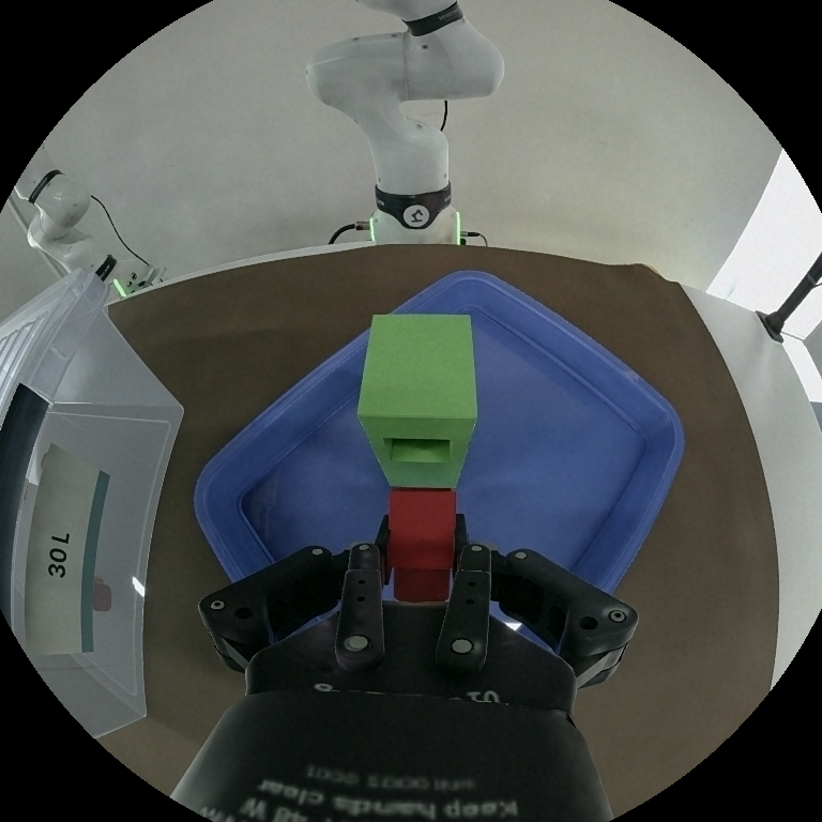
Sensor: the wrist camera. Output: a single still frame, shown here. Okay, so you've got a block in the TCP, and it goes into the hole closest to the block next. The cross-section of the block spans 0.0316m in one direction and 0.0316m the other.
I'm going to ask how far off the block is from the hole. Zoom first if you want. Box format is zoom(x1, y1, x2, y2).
zoom(310, 400, 570, 660)
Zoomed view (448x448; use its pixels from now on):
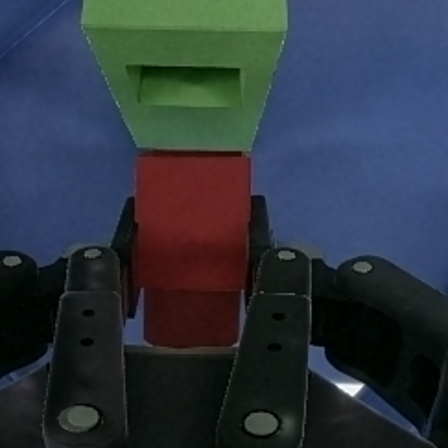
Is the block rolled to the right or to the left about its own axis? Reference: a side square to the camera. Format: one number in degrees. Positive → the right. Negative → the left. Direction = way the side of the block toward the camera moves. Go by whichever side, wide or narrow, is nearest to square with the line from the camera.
-3
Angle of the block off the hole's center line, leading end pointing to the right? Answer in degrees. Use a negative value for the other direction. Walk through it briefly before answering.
Leading end at (195, 153)
50 mm back along its center line: (192, 311)
If it were straight, that would be at (188, 321)
The difference has a component of 4.4 px to the right
At about 3.43 px/mm, that's 4.4 / 3.43 = 1.3 mm
Its tail end leans asin(1.3 / 50) = 1° that way, so its leading end points to the left
Answer: -1
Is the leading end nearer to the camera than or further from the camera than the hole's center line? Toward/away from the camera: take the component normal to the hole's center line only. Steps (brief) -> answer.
Leading end at (195, 153), hole at (187, 88)
Gap along the axis ≈ 17.2 mm
Pushed straight in, it lands at (198, 99)
Its miss has a component of 10.7 px further from the camera
Scale that way ≈ 1.13 px/mm
Offset = 10.7 / 1.13 = 9.5 mm
Answer: further
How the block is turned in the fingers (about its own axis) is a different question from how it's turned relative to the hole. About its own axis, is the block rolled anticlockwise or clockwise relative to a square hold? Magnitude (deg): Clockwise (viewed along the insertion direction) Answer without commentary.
2 degrees anticlockwise
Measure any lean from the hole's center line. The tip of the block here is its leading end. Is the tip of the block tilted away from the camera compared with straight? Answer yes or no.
no
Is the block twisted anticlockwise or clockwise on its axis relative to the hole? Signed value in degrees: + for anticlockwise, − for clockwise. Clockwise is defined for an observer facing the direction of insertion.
1
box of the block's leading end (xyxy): [135, 149, 251, 157]
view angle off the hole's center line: 69 degrees
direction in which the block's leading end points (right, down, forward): [0.02, -0.98, 0.18]
